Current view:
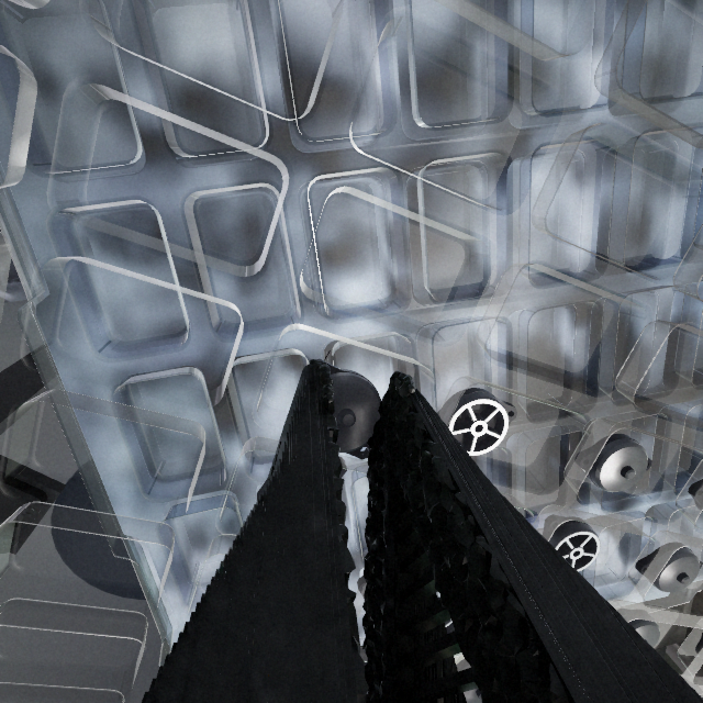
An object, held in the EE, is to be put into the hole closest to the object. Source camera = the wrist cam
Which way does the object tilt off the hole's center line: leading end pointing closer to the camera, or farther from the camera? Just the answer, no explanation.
farther

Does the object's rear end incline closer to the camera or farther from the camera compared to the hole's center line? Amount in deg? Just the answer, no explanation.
9 degrees closer

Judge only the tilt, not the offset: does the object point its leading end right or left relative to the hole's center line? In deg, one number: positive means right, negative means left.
-6

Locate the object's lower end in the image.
[340, 408]

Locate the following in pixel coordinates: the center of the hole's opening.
[348, 397]

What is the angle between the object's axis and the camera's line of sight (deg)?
20

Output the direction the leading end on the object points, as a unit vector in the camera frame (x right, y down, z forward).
[-0.23, -0.16, 0.96]

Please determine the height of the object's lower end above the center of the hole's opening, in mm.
5

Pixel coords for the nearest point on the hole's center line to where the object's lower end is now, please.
[351, 405]

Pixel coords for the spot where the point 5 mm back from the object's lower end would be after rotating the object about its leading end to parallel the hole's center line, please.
[343, 418]

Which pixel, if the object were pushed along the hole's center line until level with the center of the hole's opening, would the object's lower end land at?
[337, 400]

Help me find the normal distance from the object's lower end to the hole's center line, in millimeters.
3

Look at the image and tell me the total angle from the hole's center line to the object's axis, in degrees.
11
